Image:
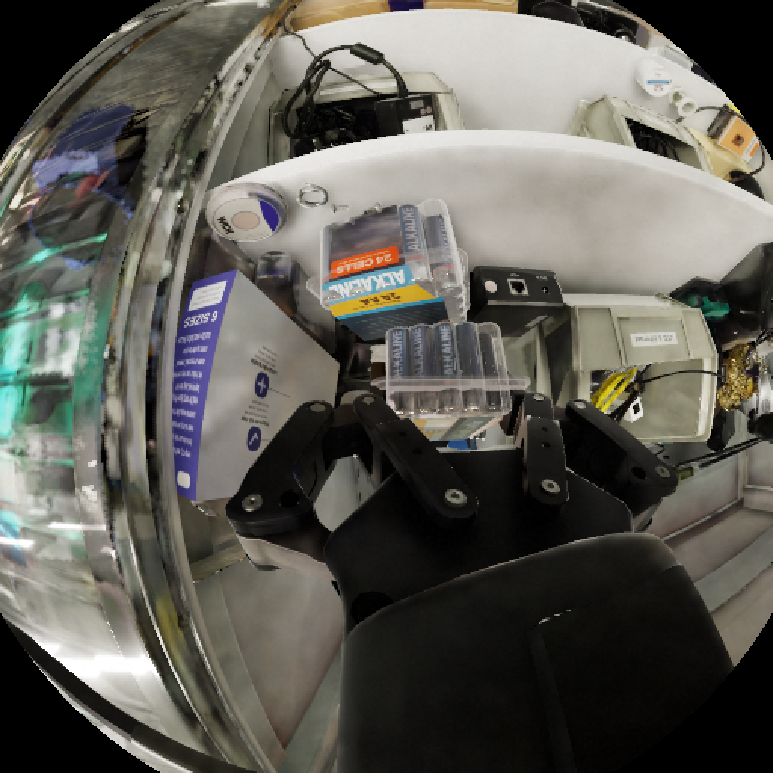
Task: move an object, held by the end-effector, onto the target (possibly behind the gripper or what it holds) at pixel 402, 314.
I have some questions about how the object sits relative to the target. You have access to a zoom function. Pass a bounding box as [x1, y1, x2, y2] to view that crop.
[240, 210, 580, 550]
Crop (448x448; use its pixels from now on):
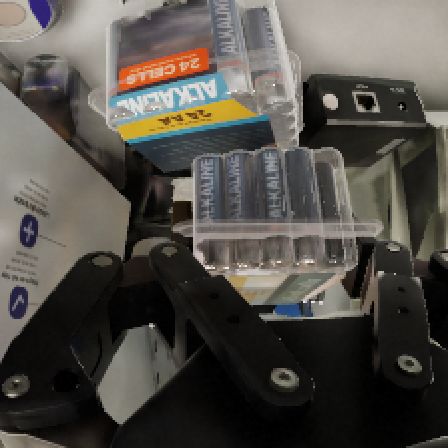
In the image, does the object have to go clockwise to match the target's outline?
No.
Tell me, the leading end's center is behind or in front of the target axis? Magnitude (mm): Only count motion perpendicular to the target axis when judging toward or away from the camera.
Unclear from this view: probably between 8.0 mm in front and 2.0 mm behind. I'd look again from closer, or from another side.
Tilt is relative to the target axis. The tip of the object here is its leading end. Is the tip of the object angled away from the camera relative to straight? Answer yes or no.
yes
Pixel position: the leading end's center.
[259, 185]
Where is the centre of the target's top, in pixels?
[214, 138]
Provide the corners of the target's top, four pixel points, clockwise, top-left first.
[101, 124], [293, 85], [298, 152], [164, 174]
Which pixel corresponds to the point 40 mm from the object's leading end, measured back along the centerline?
[265, 280]
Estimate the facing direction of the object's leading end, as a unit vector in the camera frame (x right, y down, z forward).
[-0.01, -0.94, 0.33]
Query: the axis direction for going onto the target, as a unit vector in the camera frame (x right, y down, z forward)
[-0.09, -0.98, 0.17]
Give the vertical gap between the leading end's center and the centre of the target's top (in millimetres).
23.9 mm
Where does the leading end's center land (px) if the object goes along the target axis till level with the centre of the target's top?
[252, 133]
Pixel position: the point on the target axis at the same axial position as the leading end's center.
[220, 191]
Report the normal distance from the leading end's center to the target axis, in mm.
16.4 mm
